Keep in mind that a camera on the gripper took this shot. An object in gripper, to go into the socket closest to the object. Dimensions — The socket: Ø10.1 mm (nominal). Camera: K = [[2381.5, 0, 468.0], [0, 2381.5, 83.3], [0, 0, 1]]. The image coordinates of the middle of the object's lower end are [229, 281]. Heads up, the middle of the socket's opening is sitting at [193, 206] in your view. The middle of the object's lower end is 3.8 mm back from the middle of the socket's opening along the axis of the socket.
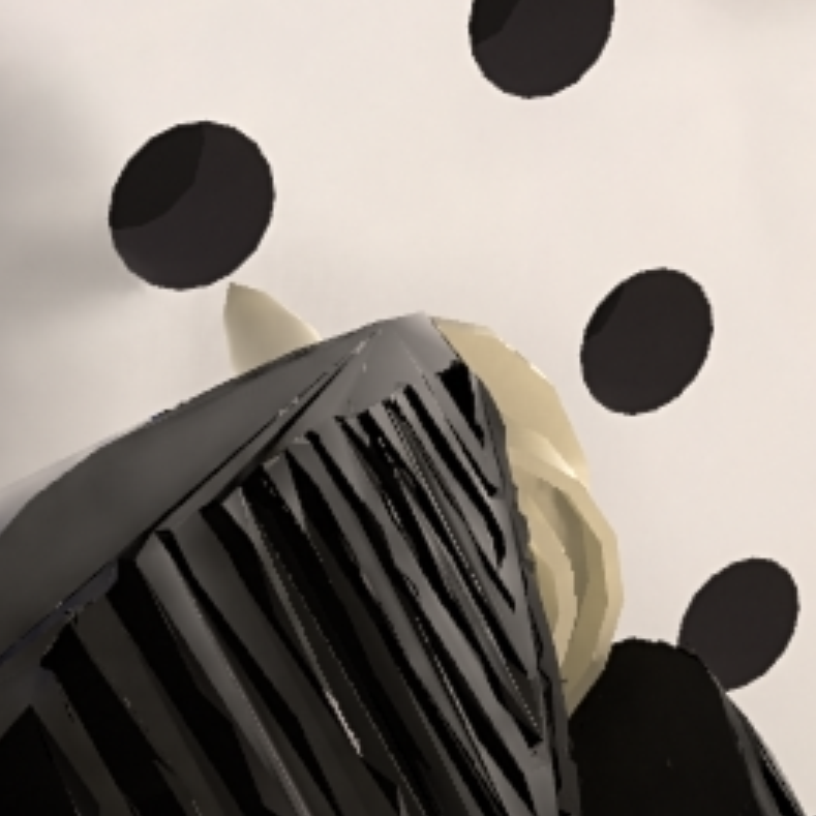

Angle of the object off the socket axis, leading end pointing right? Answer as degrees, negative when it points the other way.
9

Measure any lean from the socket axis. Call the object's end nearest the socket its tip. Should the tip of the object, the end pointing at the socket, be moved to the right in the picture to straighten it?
No

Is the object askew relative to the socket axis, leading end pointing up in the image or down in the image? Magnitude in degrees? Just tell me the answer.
up, 1°

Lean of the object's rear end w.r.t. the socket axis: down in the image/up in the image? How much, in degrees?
down, 1°

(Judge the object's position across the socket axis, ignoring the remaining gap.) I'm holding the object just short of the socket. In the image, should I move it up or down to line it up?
up

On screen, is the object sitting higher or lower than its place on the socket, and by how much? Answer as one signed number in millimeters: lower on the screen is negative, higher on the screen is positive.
-3.4 mm

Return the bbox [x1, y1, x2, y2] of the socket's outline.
[108, 121, 274, 290]

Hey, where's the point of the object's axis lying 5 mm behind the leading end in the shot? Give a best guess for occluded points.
[250, 316]

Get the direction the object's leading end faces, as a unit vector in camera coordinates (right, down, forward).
[-0.32, -0.31, 0.90]

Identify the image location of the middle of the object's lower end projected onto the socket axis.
[218, 227]

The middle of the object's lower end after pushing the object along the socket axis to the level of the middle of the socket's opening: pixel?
[203, 259]
